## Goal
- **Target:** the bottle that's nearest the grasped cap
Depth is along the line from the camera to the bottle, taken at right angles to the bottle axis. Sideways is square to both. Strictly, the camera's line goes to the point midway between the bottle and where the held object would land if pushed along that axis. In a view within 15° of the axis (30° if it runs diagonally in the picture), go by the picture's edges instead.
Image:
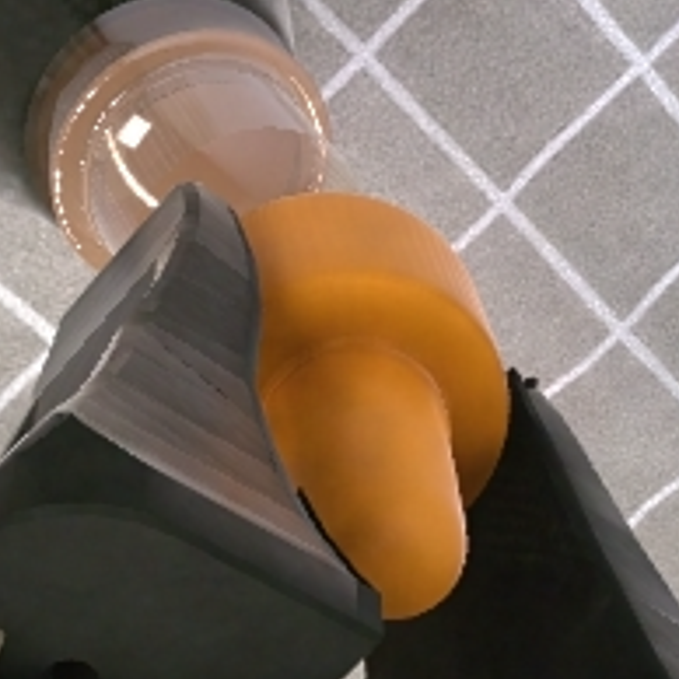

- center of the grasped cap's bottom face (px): (319, 341)
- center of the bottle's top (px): (204, 177)
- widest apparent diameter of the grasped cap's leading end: 328 px
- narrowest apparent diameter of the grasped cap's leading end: 292 px
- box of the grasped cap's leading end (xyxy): [155, 189, 479, 486]
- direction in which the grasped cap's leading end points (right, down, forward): [-0.21, -0.38, 0.90]
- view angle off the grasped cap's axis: 26°
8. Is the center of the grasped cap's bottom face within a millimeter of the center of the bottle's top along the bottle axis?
no
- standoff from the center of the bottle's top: 31.4 mm
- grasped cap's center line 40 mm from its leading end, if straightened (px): (499, 586)
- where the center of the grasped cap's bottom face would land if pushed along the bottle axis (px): (212, 196)
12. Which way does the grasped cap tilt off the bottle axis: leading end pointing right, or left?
right
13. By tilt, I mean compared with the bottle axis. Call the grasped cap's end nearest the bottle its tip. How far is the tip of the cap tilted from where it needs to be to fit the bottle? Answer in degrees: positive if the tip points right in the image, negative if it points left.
+7°
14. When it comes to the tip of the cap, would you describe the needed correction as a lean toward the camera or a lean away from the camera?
Toward
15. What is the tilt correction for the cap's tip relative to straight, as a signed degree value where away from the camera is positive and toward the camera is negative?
-13°
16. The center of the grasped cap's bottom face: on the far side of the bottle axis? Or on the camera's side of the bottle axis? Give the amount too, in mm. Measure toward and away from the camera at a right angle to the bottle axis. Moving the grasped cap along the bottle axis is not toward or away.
far side, 2.6 mm
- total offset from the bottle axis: 2.6 mm
